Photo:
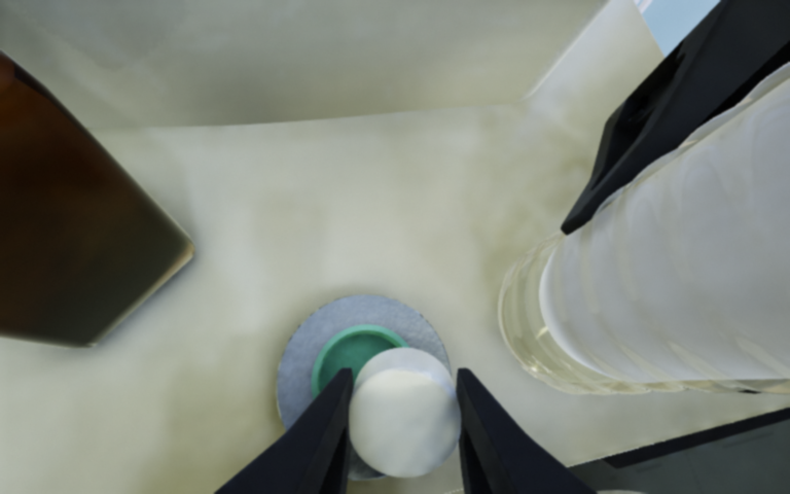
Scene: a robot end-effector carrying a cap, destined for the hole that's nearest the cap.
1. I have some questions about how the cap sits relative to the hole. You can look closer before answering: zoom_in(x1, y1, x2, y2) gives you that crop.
zoom_in(200, 184, 510, 494)
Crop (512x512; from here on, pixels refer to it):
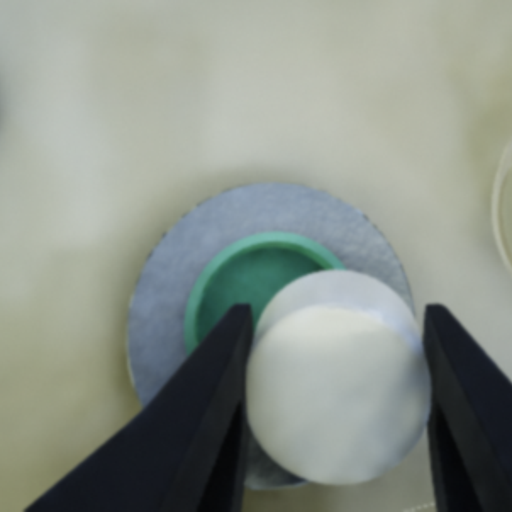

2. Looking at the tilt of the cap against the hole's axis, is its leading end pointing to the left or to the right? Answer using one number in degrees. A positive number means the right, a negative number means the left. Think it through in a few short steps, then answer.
Leading end at (337, 352)
10 mm back along its center line: (336, 381)
If it were straight, that would be at (347, 353)
The difference has a component of 9.3 px to the left
At about 5.99 px/mm, that's 9.3 / 5.99 = 1.6 mm
Its back end leans asin(1.6 / 10) = 9° that way, so its leading end points to the right
So: +9

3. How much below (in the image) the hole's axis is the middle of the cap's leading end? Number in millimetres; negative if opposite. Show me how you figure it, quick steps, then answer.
Leading end at (337, 352), hole at (275, 322)
Gap along the axis ≈ 16.3 mm
Pushed straight in, it lands at (324, 351)
Its miss has a component of 28.7 px toward the bottom of the picture
Scale that way ≈ 5.23 px/mm
Offset = 28.7 / 5.23 = 5.5 mm
So: +5.5

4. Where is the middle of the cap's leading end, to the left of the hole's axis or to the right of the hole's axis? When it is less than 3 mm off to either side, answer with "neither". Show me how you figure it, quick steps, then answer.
Leading end at (337, 352), hole at (275, 322)
Gap along the axis ≈ 16.3 mm
Pushed straight in, it lands at (324, 351)
Its miss has a component of 49.1 px to the right
Scale that way ≈ 4.86 px/mm
Offset = 49.1 / 4.86 = 10.1 mm
So: right

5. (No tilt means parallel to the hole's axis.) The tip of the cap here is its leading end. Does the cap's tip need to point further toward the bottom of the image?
Yes

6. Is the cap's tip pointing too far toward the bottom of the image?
No

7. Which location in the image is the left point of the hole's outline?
(194, 322)

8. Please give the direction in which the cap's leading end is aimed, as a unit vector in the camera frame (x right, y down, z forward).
[0.03, -0.07, 1.00]

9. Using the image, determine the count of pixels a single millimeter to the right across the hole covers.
4.9

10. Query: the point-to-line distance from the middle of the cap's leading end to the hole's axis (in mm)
11.5
